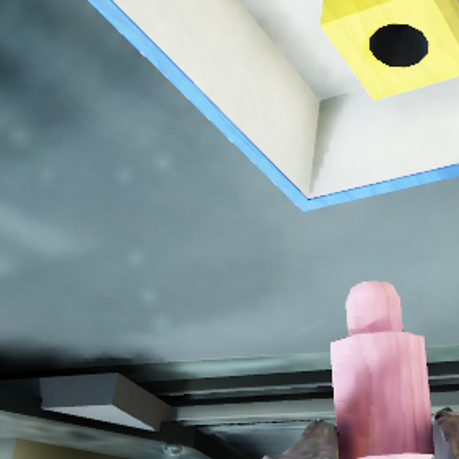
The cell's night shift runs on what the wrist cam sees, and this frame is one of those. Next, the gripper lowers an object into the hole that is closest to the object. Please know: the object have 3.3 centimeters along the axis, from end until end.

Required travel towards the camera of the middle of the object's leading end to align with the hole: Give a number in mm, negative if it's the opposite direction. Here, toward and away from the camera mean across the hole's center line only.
16.6
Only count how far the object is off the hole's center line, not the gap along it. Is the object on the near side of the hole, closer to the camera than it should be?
No
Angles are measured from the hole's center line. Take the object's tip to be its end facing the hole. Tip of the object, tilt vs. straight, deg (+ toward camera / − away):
9°
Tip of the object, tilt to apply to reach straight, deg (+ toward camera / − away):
-9°
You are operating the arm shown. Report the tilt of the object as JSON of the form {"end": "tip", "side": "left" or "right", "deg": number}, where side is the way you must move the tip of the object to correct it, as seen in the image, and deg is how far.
{"end": "tip", "side": "right", "deg": 9}
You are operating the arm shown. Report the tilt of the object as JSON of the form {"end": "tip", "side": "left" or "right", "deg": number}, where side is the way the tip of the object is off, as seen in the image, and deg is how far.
{"end": "tip", "side": "left", "deg": 9}
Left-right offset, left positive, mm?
1.5 mm
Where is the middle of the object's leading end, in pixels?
(371, 287)
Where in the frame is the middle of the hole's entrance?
(398, 50)
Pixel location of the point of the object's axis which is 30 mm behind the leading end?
(384, 444)
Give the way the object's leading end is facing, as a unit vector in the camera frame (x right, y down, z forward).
[-0.08, -0.98, 0.21]
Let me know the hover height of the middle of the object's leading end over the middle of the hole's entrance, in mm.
41.6 mm
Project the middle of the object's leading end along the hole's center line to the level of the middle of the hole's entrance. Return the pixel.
(386, 108)
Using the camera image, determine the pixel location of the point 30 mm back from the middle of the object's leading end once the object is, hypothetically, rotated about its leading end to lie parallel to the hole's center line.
(359, 439)
